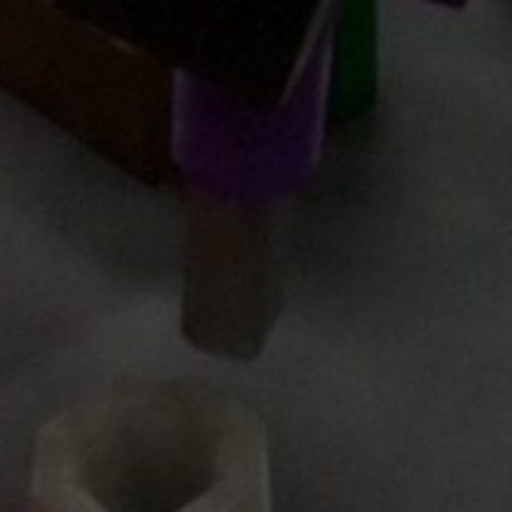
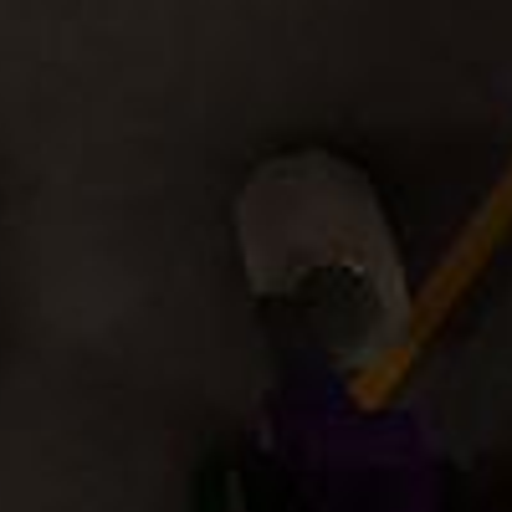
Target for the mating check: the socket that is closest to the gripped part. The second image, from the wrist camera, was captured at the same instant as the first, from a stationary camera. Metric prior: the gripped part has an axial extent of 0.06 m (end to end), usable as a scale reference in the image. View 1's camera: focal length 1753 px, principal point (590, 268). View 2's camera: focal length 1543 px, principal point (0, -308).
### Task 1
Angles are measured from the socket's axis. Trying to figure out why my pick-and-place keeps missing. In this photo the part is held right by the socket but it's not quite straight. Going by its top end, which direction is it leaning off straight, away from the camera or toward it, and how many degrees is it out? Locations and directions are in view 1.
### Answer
Toward the camera, 4°
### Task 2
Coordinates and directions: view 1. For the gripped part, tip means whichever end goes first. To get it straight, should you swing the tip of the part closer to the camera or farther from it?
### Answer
closer
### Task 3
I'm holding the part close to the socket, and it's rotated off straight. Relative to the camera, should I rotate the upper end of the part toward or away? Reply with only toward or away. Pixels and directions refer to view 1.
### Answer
away
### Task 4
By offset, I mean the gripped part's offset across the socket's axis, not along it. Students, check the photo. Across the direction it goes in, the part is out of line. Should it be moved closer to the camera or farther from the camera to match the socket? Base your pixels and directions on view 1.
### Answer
Closer
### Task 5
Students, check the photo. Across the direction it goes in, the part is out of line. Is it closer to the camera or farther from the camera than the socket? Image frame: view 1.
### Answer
Farther
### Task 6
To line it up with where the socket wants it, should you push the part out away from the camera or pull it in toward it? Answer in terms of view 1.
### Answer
Pull in
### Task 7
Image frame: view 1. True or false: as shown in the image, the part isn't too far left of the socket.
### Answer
True
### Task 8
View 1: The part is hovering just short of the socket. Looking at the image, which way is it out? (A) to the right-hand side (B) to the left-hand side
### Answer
A
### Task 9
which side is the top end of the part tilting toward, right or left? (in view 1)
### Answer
right
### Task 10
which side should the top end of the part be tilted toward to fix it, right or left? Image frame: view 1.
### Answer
left
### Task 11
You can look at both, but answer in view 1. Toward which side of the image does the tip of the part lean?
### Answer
Left
